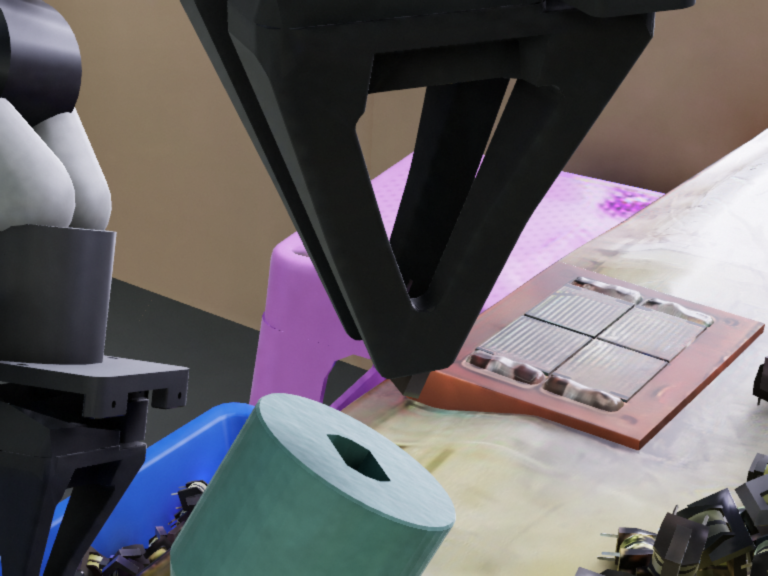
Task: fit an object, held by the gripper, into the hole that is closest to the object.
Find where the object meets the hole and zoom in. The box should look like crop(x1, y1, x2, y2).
crop(300, 330, 490, 520)
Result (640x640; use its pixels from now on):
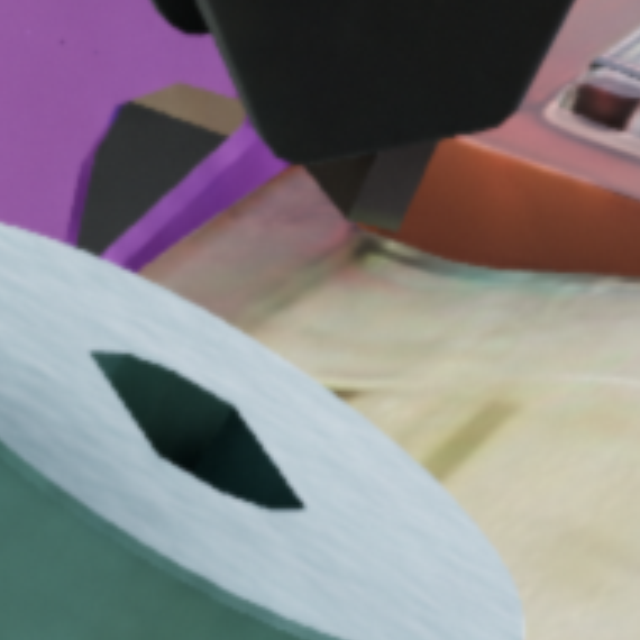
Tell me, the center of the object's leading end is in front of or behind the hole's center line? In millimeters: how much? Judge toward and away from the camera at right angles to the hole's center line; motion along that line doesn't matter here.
in front, 0.5 mm
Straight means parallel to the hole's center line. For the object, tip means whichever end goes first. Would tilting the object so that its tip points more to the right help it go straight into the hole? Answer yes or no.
no
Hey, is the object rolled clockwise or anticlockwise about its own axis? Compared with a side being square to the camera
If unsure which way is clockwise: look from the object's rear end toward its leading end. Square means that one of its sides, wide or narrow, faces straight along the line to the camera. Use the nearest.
anticlockwise
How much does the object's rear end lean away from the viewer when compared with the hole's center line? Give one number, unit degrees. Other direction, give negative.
-4
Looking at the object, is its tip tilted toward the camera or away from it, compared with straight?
away
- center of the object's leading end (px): (321, 163)
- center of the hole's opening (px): (197, 430)
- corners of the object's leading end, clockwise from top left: (248, 97), (297, 109), (397, 231), (346, 220)
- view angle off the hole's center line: 73°
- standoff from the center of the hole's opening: 17.5 mm
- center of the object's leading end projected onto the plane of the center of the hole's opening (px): (166, 413)
